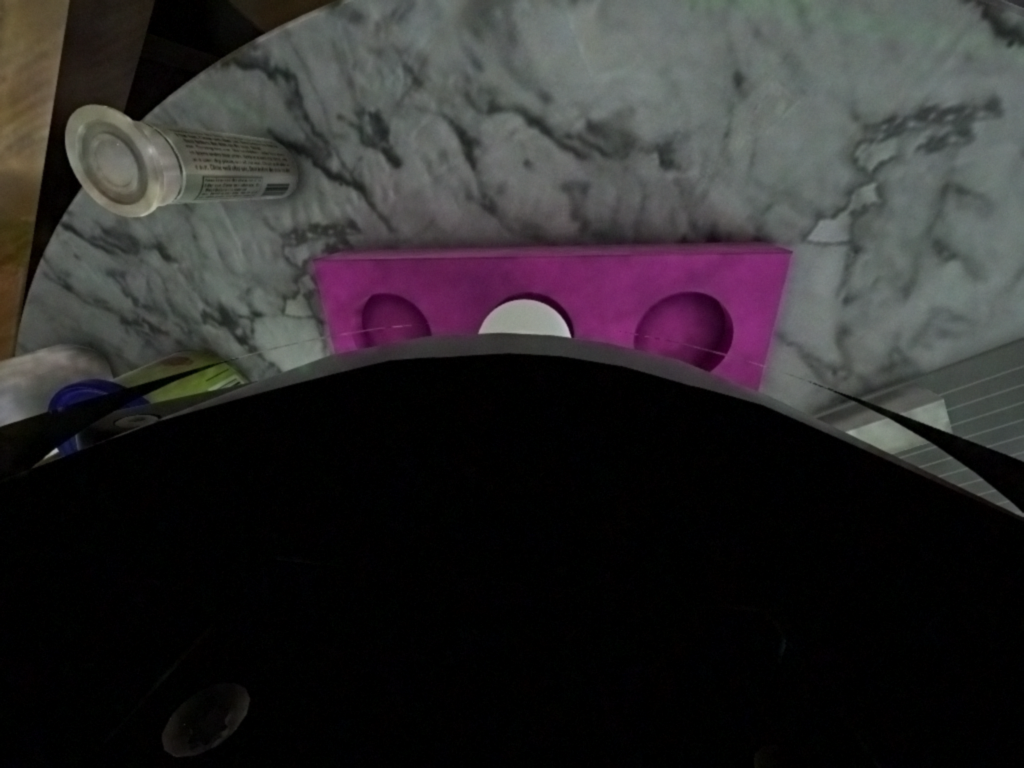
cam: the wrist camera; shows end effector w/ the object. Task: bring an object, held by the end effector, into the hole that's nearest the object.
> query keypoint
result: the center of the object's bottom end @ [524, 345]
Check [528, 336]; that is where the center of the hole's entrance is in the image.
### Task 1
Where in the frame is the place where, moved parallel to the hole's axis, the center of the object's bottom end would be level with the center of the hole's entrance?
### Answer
[528, 333]

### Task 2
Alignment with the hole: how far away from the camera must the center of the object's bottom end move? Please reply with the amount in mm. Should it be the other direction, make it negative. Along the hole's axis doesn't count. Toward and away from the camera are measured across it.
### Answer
2

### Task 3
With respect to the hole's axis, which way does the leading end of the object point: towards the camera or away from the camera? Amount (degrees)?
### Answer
2 degrees away

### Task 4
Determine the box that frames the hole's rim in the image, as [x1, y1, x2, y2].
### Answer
[485, 292, 573, 377]

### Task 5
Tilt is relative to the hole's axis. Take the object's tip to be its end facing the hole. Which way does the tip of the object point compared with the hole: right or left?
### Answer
Left

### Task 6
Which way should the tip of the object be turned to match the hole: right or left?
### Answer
Right

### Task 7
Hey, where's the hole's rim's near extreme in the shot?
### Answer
[543, 294]
